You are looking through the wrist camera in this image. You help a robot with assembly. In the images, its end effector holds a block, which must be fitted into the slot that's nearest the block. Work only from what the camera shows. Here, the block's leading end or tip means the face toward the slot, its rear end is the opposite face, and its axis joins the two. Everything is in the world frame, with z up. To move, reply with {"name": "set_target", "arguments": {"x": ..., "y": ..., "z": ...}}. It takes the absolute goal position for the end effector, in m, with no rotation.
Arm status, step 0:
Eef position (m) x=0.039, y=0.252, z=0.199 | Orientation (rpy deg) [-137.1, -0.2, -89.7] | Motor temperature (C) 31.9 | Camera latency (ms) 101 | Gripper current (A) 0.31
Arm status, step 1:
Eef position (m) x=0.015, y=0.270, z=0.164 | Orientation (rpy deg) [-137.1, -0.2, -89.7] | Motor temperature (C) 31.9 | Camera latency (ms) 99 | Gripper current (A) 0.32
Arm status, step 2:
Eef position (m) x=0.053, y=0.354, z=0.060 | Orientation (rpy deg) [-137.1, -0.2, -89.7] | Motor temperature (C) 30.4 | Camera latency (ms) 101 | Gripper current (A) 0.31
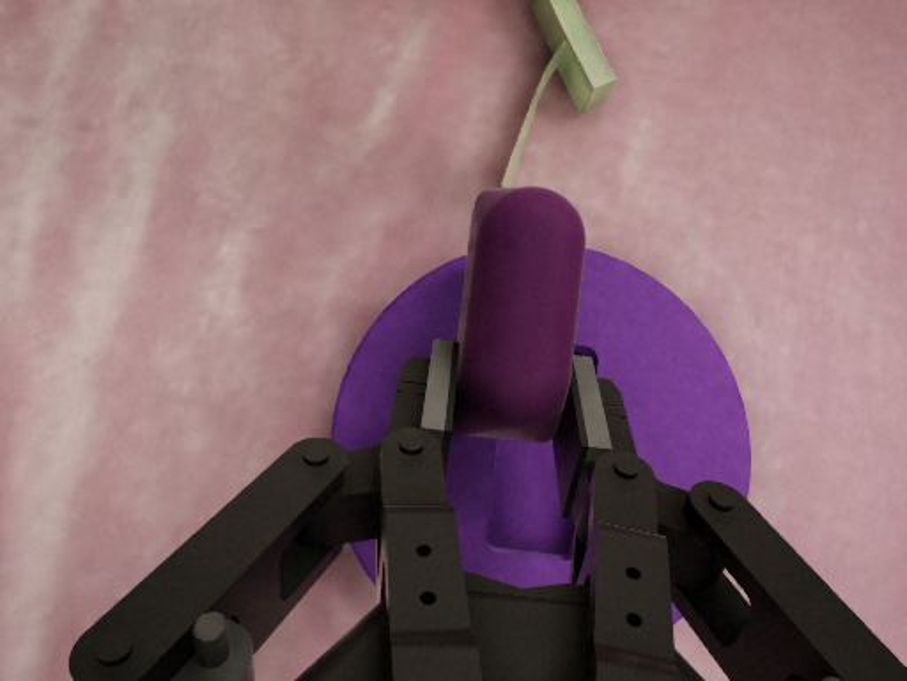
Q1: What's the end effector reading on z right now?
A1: 0.060
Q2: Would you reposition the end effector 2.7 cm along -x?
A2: {"name": "set_target", "arguments": {"x": 0.026, "y": 0.354, "z": 0.060}}
